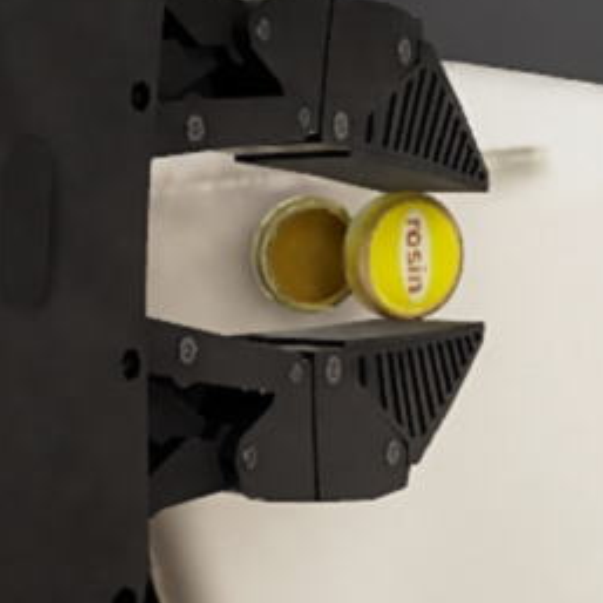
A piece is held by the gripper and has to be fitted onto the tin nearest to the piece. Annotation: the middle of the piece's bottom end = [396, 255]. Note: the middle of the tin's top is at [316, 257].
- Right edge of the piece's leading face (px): [447, 249]
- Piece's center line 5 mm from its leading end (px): [408, 255]
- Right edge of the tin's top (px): [366, 251]
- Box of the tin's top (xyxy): [265, 203, 366, 311]
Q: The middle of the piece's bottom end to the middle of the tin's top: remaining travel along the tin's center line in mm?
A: Hard to tell from nearly end-on: roughly 10 to 34 mm. A look from the side would help.
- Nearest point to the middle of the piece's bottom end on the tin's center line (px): [334, 263]
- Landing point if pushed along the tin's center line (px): [374, 250]
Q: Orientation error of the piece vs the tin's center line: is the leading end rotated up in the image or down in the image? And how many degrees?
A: Down, 2.8 deg
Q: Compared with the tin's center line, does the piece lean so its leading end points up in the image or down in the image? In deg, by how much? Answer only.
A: Down, 2.8 deg
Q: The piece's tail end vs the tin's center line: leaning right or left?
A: Right
